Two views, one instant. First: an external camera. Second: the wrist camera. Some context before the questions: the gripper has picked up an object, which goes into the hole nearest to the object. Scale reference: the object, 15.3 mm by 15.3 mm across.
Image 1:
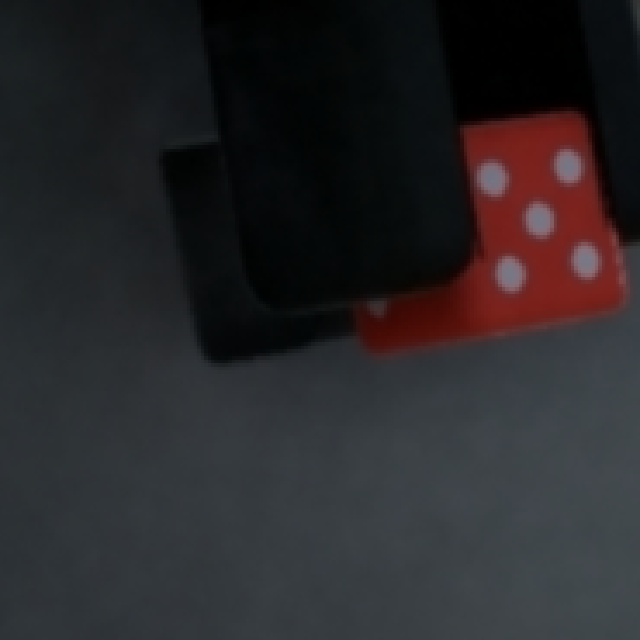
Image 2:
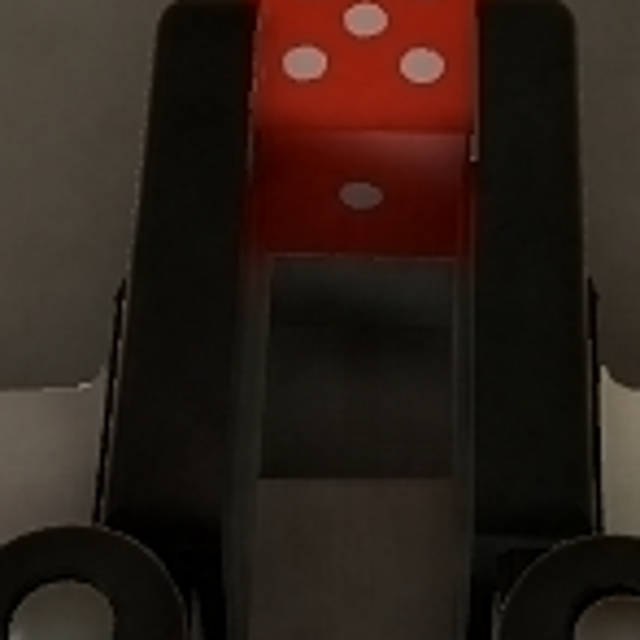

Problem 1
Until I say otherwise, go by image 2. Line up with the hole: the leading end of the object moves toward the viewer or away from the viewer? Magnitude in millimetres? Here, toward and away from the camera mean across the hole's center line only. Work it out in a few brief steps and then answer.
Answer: Image 2: leading end at [364, 170], hole at [367, 364]
Image 1: leading end at [419, 245], hole at [272, 238]
Let g be the gap along the axis, d the offset away from image 2's camera, and s the offset to the right in image 2
s ≈ 0.4 mm
In image 2 it looks 12.5 mm out along the axis: 0.52 g + 0.85 d = 12.5
In image 1 it looks 3.2 mm across the axis (down is positive): 1.0 d = 3.2
Solving: g = 18.8 mm, d = 3.2 mm
Answer: 3.2 mm toward
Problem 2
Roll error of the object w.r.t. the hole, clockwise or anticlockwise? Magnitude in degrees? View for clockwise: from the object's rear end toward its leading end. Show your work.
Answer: Across its leading end, its midline runs from [249, 167] to [480, 173]
Matched to the hole, that would run from [248, 168] to [480, 171]
So it's rolled about 1° clockwise
Answer: 1 degree clockwise
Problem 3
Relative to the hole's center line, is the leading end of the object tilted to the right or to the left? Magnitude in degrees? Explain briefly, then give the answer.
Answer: Leading end at [364, 170]
10 mm back along its center line: [365, 74]
If it were straight, that would be at [360, 75]
The difference has a component of 4.6 px to the right
At about 16.02 px/mm, that's 4.6 / 16.02 = 0.3 mm
Its rear end leans asin(0.3 / 10) = 2° that way, so its leading end points to the left
Answer: 2 degrees left
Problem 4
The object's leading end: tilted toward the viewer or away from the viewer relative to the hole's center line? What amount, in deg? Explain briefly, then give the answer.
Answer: If it were straight, the object would be seen about 36° from end-on
It's seen about 37° from end-on
Its rear end leans 37 - 36 = 1° away from the viewer, so its leading end points toward the viewer
Answer: 1 degree toward
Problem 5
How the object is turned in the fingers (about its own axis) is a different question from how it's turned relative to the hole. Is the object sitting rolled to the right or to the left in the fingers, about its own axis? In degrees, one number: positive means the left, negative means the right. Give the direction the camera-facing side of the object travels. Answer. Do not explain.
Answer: 0
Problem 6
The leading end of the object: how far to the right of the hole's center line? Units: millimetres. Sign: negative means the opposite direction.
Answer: +0.4
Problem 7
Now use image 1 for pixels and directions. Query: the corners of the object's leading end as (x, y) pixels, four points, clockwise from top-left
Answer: [317, 158], [480, 135], [516, 329], [355, 360]
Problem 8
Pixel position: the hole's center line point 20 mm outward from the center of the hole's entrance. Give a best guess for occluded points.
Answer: [422, 201]
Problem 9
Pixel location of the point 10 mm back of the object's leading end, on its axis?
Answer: [496, 229]
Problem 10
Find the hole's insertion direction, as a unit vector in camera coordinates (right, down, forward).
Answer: [-0.66, 0.14, 0.74]
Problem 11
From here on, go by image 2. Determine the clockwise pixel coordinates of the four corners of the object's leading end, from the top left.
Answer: [256, 76], [480, 82], [480, 269], [241, 263]
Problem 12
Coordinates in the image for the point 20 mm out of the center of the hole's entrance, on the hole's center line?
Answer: [360, 199]
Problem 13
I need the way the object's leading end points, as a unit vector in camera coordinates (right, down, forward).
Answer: [-0.01, 0.67, 0.74]
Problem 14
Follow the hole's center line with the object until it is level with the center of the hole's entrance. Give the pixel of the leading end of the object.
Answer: [371, 325]
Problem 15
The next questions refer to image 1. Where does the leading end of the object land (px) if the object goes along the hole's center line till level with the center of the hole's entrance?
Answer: [278, 278]
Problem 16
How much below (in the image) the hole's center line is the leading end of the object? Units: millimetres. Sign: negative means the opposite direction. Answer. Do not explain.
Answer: +3.2
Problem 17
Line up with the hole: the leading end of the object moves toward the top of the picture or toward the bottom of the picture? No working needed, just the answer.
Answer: Up
